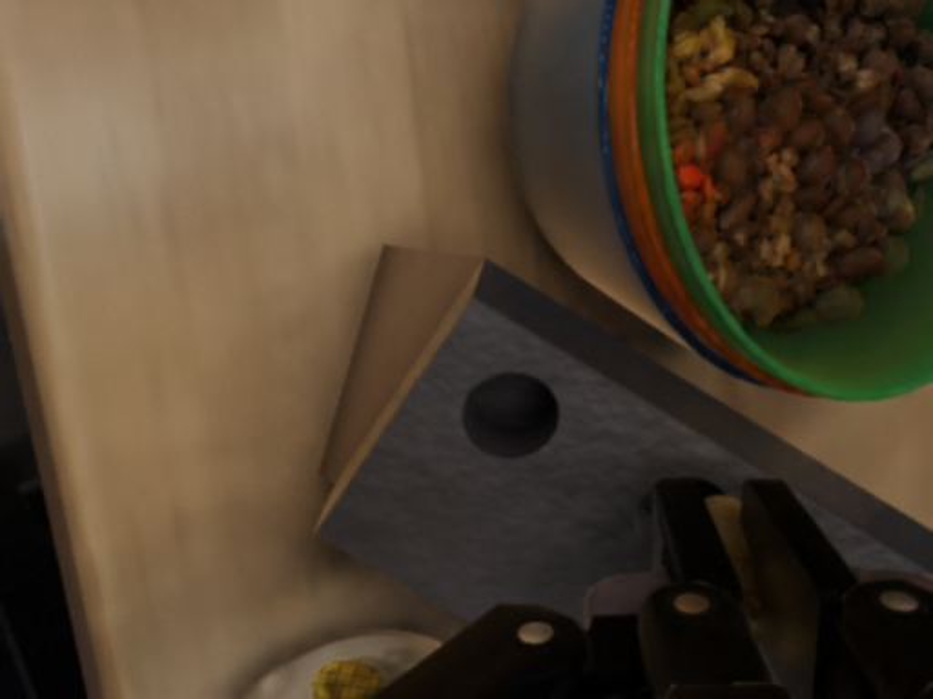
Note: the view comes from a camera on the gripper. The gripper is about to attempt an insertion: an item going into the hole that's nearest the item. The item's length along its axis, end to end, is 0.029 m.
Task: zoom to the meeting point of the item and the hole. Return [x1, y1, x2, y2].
[540, 380, 850, 690]
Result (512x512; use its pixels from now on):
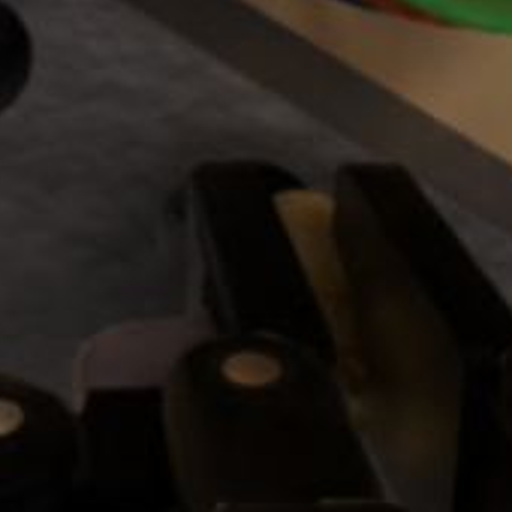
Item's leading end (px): (292, 236)
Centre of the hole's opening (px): (236, 227)
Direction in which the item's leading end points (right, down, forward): [0.13, -0.49, 0.86]
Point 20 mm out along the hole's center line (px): (246, 354)
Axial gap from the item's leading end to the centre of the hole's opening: 3 mm
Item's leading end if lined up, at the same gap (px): (237, 242)
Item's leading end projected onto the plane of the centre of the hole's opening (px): (290, 222)

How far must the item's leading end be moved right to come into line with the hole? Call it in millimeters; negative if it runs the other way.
-5

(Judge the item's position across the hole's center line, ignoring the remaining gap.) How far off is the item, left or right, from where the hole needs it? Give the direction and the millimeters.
5 mm right

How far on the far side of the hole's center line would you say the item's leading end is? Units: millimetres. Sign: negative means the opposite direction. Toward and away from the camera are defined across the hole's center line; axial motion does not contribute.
0
